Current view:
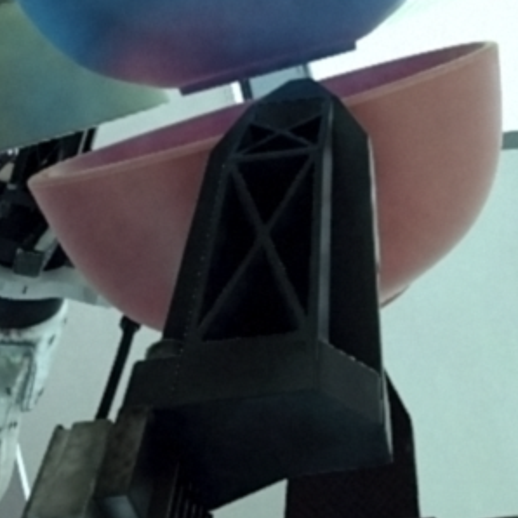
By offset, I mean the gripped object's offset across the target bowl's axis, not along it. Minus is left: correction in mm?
1 mm
